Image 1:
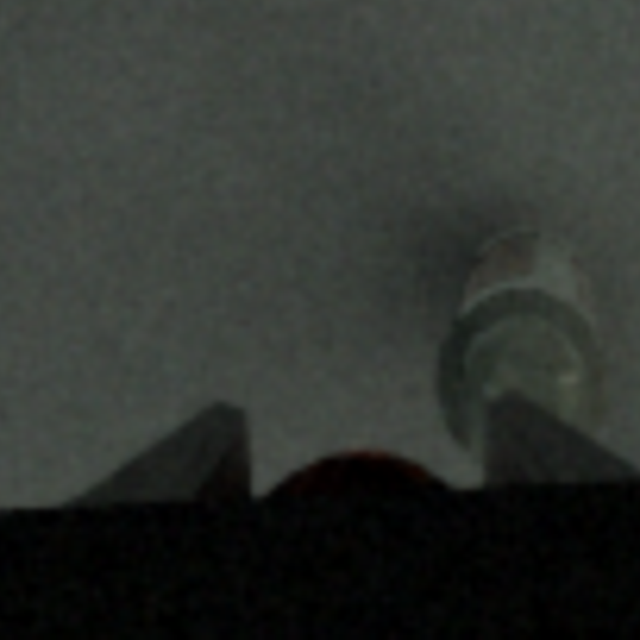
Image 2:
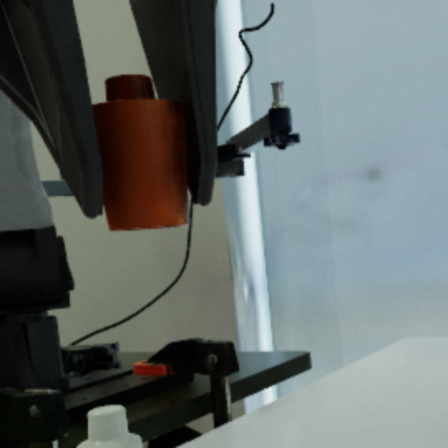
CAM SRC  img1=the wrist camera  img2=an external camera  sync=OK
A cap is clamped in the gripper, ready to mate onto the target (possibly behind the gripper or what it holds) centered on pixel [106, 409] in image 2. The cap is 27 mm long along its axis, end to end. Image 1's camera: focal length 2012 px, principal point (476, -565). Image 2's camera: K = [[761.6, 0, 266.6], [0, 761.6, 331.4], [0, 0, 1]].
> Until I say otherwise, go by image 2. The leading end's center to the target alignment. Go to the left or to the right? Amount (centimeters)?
1.16 cm left

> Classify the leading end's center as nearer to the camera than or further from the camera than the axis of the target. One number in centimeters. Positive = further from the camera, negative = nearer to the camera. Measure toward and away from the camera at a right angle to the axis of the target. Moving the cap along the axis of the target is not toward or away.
0.74

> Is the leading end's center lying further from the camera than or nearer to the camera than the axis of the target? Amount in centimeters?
0.74 cm further
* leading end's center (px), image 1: (368, 553)
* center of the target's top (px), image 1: (521, 406)
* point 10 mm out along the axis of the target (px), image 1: (524, 422)
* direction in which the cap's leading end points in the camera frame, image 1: [0.01, 0.32, 0.95]
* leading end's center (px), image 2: (149, 228)
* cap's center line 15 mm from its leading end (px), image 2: (141, 146)
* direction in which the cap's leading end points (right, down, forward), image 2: [0.08, 0.99, 0.12]
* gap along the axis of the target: 3.15 cm
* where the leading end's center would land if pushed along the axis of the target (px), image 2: (168, 393)
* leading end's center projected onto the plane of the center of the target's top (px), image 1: (384, 478)

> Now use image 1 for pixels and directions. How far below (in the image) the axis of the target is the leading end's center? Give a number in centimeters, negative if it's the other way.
0.60

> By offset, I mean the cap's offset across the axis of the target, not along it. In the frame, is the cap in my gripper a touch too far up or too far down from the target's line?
down
